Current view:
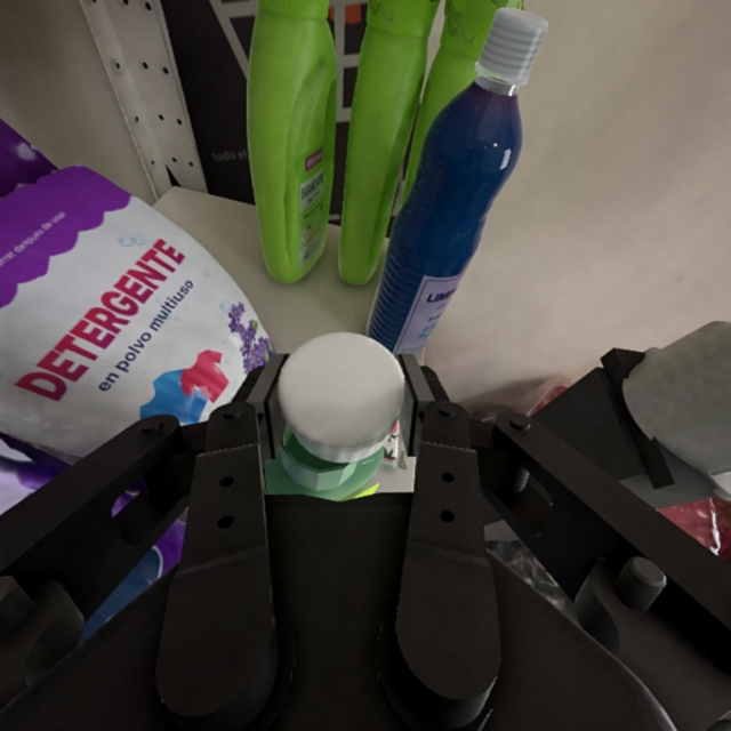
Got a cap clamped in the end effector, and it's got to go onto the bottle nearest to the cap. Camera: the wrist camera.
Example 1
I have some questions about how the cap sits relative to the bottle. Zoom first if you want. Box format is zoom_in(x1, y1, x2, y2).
zoom_in(260, 310, 460, 510)
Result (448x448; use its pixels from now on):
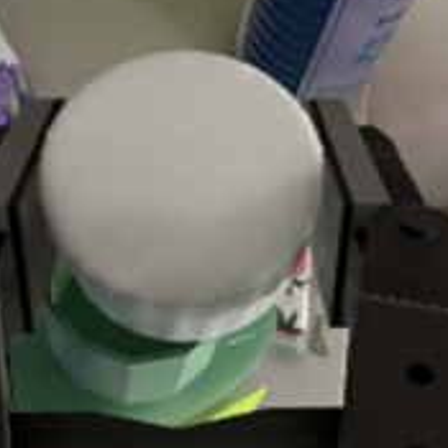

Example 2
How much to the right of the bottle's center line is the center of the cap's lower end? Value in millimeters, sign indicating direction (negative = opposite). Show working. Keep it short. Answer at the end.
Lower end at [185, 228], bottle at [141, 263]
Gap along the axis ≈ 6.2 mm
Pushed straight on, it lands at [182, 242]
Its miss has a component of 36.8 px to the right
Scale that way ≈ 5.28 px/mm
Offset = 36.8 / 5.28 = 7.0 mm
Answer: 7.0

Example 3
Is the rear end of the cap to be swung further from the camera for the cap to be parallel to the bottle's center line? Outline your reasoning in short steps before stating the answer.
If it were straight, the cap would be seen about 26° from end-on
It's seen about 15° from end-on
Its rear end leans 26 - 15 = 11° nearer to the camera, so its lower end points further from the camera
Answer: yes

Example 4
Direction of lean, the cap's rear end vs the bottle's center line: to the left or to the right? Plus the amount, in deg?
left, 4°

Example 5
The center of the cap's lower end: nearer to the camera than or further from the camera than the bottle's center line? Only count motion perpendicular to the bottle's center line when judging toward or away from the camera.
further
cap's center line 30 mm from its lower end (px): [185, 174]
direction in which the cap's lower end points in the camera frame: [-0.06, 0.40, 0.92]
